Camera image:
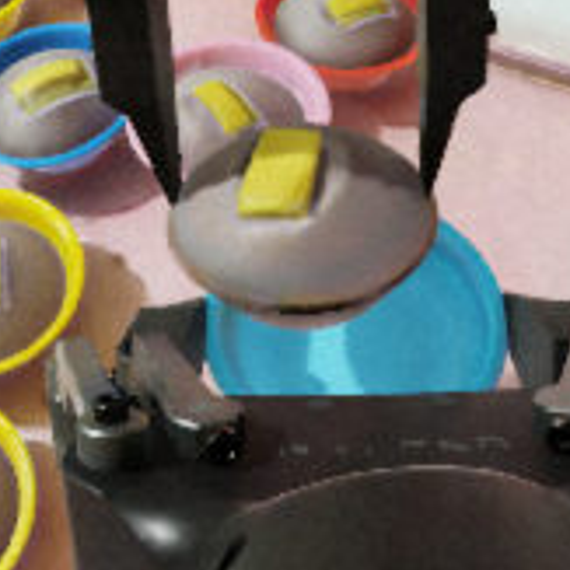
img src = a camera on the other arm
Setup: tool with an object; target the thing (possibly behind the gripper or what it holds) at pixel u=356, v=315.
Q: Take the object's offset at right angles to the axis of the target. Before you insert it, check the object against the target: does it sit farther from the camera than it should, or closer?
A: Farther
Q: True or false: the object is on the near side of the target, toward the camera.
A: False
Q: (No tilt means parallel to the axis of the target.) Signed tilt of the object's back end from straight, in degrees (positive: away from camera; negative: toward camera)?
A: +12°
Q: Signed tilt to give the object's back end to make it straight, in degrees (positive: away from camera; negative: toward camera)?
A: -12°
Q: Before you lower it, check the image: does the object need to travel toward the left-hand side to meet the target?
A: No
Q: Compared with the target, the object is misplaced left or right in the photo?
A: Left
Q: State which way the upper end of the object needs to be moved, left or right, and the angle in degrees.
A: Right, 4 degrees
